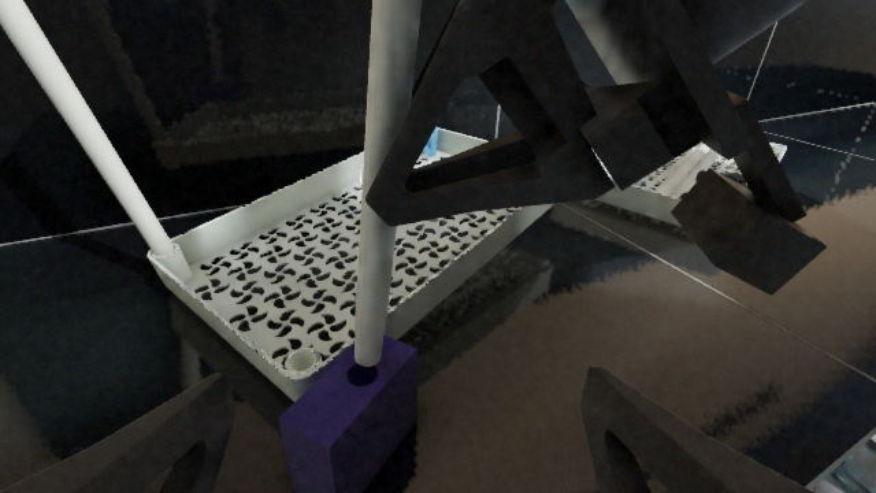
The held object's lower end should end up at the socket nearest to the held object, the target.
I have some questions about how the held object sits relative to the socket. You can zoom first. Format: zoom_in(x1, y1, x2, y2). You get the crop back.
zoom_in(290, 270, 430, 410)
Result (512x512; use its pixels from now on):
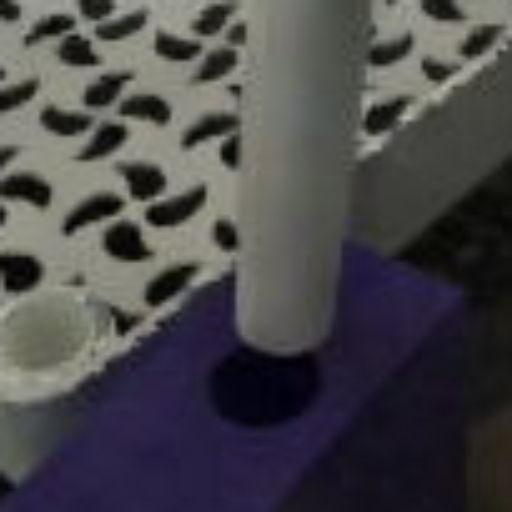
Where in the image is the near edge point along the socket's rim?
[267, 427]
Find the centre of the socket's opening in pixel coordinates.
[264, 382]
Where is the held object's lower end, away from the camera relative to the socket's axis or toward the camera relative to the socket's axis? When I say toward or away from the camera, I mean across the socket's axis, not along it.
Away
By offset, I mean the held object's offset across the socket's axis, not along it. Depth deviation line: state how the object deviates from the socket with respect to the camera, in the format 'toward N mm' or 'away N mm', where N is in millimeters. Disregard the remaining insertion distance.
away 2.3 mm
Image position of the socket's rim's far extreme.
[262, 340]
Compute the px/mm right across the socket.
7.7
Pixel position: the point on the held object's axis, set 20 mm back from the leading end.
[293, 208]
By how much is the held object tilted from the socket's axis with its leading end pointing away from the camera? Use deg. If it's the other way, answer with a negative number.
+1
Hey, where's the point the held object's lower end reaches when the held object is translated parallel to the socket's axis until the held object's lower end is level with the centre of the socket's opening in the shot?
[286, 367]
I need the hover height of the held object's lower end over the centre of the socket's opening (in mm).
8.1
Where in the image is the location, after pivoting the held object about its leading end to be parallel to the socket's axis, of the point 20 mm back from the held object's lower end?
[276, 206]
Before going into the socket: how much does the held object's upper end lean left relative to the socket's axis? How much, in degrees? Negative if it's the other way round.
-6
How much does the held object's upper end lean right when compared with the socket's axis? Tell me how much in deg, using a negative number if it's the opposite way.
+6
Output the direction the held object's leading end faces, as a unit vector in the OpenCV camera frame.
[-0.14, 0.85, 0.50]
